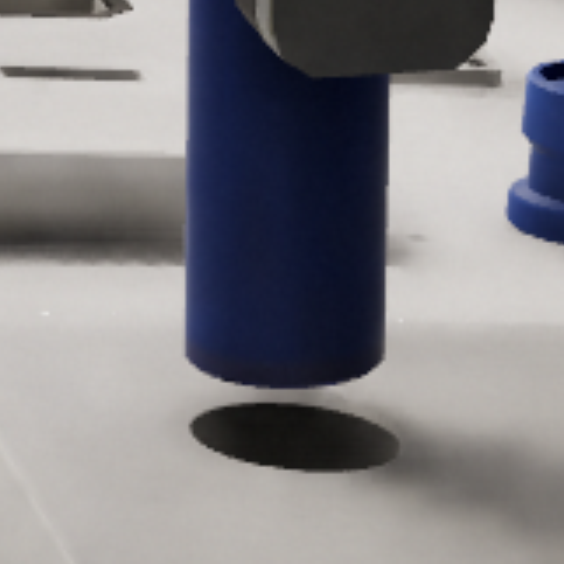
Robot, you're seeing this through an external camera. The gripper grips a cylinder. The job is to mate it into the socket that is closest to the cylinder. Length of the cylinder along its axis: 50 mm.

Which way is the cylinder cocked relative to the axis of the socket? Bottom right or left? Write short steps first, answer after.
Bottom at (284, 358)
20 mm back along its center line: (288, 122)
If it were straight, that would be at (308, 122)
The difference has a component of 20.2 px left
At about 12.49 px/mm, that's 20.2 / 12.49 = 1.6 mm
Its tail end leans asin(1.6 / 20) = 5° that way, so its bottom points right
=> right
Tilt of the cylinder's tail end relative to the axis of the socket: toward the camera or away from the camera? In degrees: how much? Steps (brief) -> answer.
Bottom at (284, 358)
20 mm back along its center line: (288, 122)
If it were straight, that would be at (308, 122)
The difference has a component of 1.1 px toward the camera
At about 3.38 px/mm, that's 1.1 / 3.38 = 0.3 mm
Its tail end leans asin(0.3 / 20) = 1° that way, so its bottom points away from the camera
=> toward, 1°
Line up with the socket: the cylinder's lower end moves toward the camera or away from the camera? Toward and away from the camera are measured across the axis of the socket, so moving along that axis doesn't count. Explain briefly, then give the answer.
Bottom at (284, 358), socket at (295, 436)
Gap along the axis ≈ 4.5 mm
Pushed straight in, it lands at (279, 411)
Its miss has a component of 23.0 px away from the camera
Scale that way ≈ 3.85 px/mm
Offset = 23.0 / 3.85 = 6.0 mm
=> toward
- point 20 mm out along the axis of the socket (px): (320, 198)
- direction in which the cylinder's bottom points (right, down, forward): [-0.02, 0.94, 0.34]
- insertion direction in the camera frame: [-0.11, 0.94, 0.32]
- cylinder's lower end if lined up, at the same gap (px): (301, 383)
